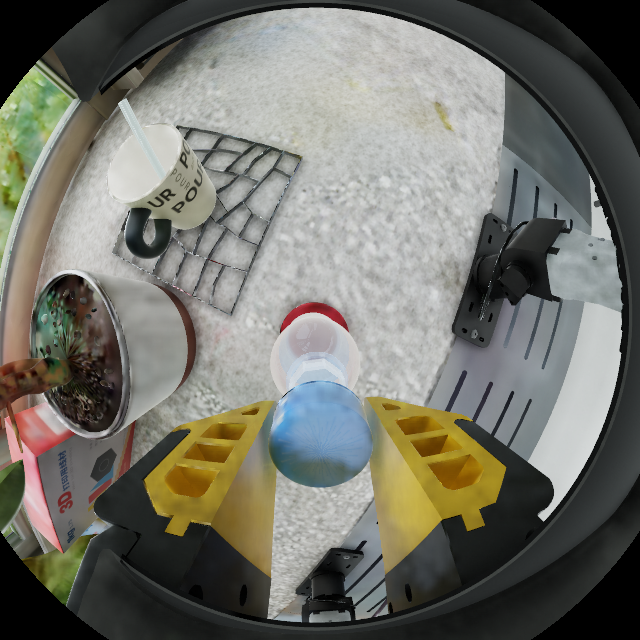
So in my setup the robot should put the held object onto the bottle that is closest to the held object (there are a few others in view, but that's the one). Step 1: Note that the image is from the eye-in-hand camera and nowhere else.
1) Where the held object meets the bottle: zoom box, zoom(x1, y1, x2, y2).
zoom(210, 310, 380, 480)
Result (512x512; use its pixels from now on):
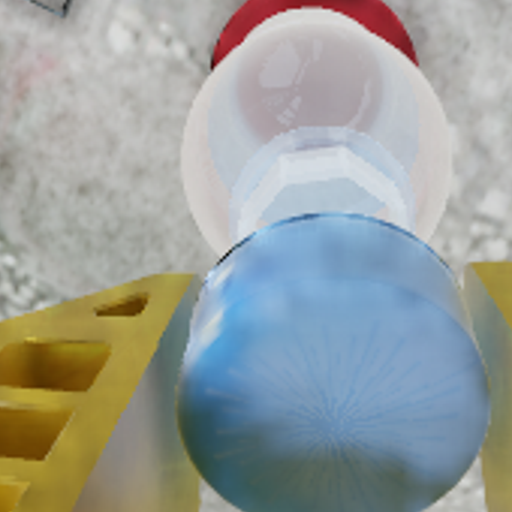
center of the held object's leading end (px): (331,337)
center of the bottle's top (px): (326,253)
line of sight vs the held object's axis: 28°
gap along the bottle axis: 25.7 mm
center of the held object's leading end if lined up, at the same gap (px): (332,323)
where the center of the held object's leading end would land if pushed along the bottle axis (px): (324,264)
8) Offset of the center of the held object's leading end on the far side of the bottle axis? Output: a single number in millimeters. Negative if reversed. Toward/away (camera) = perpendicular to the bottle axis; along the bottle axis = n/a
1.8
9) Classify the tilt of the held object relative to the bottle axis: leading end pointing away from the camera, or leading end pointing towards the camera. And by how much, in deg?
towards, 3°
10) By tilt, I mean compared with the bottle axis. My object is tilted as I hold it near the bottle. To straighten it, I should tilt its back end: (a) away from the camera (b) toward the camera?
b
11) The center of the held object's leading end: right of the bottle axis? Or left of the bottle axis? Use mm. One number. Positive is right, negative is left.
-0.3
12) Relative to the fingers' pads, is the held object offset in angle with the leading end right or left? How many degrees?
0°
